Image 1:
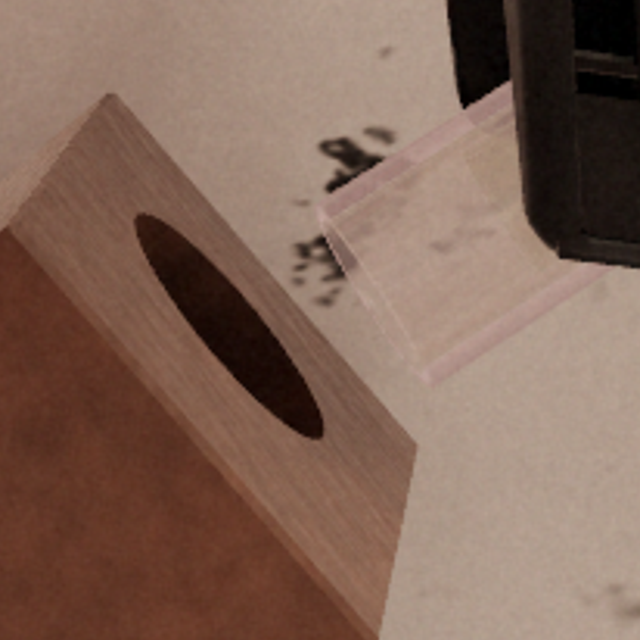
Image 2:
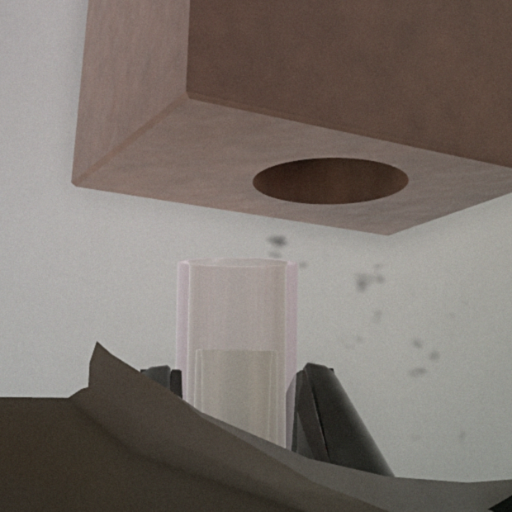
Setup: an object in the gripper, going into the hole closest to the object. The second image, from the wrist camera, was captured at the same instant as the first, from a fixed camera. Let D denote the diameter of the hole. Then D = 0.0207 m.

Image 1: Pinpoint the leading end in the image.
(372, 297)
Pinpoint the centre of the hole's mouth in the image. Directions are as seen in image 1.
(230, 326)
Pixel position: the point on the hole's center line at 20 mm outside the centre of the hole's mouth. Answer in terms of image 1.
(443, 150)
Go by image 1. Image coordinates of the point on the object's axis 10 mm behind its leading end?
(493, 218)
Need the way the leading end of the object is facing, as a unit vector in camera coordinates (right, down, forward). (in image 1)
[-0.84, 0.54, -0.01]
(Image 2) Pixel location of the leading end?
(237, 262)
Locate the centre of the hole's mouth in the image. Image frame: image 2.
(330, 182)
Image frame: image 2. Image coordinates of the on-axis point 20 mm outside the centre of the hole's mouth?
(333, 336)
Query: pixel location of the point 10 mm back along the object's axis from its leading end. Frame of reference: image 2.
(236, 344)
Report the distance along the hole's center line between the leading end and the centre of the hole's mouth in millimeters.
11.4 mm
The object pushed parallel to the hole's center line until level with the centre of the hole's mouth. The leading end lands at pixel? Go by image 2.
(239, 175)
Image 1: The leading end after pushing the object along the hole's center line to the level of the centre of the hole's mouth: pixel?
(246, 400)
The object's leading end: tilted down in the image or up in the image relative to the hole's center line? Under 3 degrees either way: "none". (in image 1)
up
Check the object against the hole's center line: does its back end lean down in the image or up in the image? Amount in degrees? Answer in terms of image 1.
6.5 degrees down
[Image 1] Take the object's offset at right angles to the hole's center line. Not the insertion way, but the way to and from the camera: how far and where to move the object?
11.4 mm farther from the camera
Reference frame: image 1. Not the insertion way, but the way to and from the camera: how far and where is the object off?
11.4 mm too close to the camera
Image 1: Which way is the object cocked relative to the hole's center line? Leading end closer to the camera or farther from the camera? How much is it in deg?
4.7 degrees closer
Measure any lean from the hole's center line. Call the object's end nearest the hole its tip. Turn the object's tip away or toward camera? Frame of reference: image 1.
away
